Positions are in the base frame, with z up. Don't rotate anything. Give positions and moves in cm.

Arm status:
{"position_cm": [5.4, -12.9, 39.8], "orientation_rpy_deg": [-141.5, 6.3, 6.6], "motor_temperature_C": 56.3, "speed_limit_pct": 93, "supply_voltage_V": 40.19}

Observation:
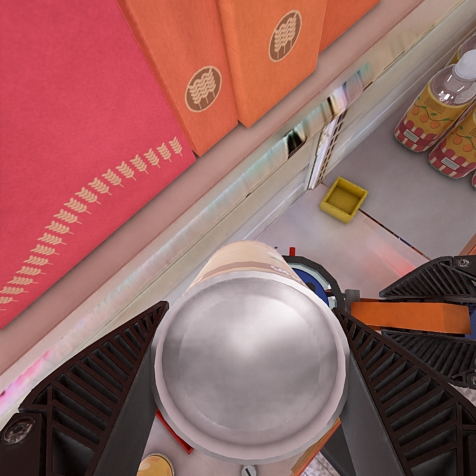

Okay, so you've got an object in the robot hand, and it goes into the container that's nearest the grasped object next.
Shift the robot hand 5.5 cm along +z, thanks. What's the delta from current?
[0.0, 0.0, 5.5]
